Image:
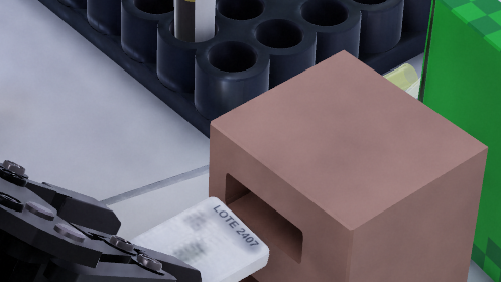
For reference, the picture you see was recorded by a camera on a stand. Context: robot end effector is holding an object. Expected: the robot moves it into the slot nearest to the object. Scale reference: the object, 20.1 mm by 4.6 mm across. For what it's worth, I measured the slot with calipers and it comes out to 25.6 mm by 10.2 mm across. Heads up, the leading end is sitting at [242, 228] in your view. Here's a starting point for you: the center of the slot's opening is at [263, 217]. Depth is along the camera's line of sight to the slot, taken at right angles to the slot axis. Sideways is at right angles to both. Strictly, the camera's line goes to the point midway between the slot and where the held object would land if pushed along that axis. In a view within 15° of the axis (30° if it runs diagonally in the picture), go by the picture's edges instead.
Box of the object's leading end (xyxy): [211, 193, 273, 264]
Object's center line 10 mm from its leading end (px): [208, 247]
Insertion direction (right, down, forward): [0.76, -0.40, 0.51]
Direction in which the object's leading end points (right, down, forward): [0.76, -0.37, 0.53]
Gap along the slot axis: 6 mm
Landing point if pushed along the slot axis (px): [261, 217]
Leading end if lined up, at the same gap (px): [243, 229]

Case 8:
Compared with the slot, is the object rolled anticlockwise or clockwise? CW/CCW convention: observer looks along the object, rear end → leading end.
Clockwise

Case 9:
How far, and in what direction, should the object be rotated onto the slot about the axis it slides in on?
8 degrees counterclockwise

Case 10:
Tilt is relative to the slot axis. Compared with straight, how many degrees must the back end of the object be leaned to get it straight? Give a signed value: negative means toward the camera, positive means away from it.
+2°

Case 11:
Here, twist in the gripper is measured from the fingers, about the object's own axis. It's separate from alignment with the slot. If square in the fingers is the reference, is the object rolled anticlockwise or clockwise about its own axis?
Clockwise
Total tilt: 2°
